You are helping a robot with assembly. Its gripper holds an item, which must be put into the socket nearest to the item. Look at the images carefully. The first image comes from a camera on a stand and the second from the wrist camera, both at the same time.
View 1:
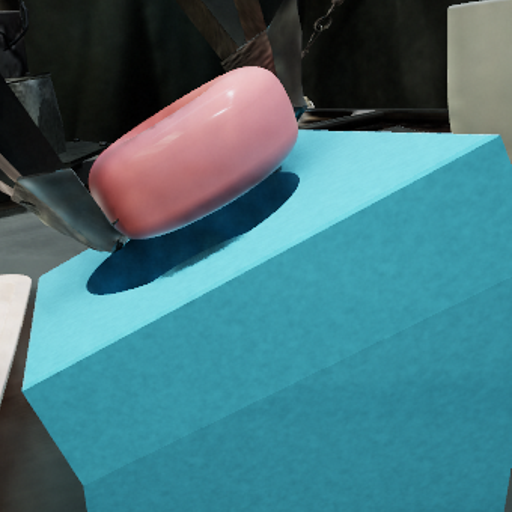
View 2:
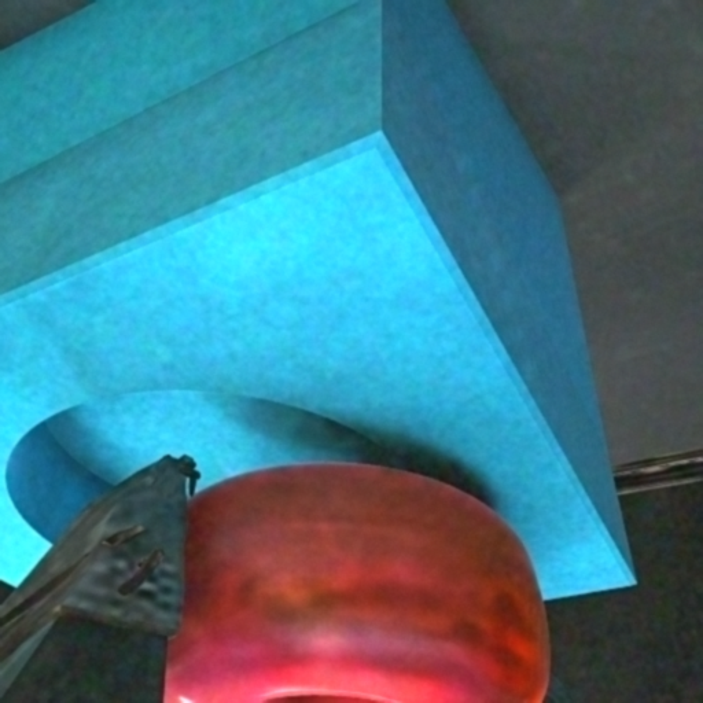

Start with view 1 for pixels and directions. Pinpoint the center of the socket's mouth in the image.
(185, 232)

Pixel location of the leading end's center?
(209, 194)

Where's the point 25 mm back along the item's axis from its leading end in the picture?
(167, 118)

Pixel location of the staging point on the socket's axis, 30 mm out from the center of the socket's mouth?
(133, 134)

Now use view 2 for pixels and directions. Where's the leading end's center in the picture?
(340, 547)

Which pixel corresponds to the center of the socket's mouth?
(219, 515)

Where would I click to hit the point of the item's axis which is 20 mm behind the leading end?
(333, 681)

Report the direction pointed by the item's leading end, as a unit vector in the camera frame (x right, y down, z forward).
[0.04, -0.74, 0.67]

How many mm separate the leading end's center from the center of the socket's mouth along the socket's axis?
3 mm

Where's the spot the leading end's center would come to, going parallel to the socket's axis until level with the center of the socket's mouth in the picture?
(341, 530)

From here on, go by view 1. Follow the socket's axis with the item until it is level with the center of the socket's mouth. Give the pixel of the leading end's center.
(213, 203)

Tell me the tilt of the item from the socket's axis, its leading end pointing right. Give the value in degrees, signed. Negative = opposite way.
1

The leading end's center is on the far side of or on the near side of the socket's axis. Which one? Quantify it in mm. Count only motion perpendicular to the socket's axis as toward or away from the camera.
Far side, 16 mm

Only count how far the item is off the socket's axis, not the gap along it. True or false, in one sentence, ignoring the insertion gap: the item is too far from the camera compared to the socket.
True, it is too far from the camera.
